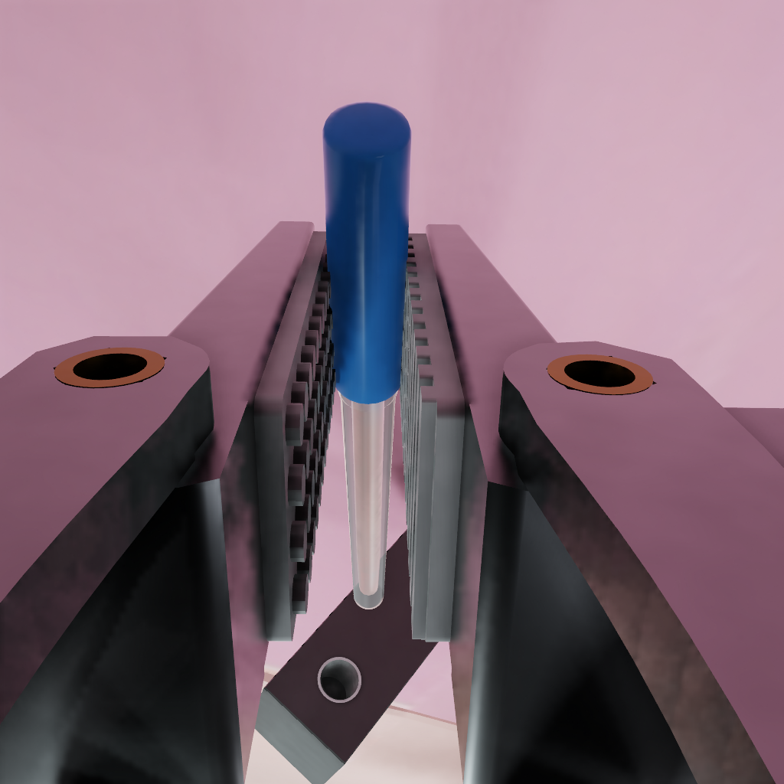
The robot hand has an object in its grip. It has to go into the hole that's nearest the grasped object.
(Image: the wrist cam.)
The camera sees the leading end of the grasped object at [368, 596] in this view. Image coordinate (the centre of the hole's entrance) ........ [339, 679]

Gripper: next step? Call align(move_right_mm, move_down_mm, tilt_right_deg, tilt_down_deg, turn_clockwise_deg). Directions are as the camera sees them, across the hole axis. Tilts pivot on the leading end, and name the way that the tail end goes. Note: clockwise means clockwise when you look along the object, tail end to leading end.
align(0.1, 9.7, 13, 0, 0)
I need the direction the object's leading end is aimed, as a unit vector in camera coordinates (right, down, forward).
[-0.02, 0.58, 0.81]
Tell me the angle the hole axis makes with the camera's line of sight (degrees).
19
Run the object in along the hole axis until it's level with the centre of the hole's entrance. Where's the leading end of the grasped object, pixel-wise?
[340, 640]
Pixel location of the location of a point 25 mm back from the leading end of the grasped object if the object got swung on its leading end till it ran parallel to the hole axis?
[396, 551]
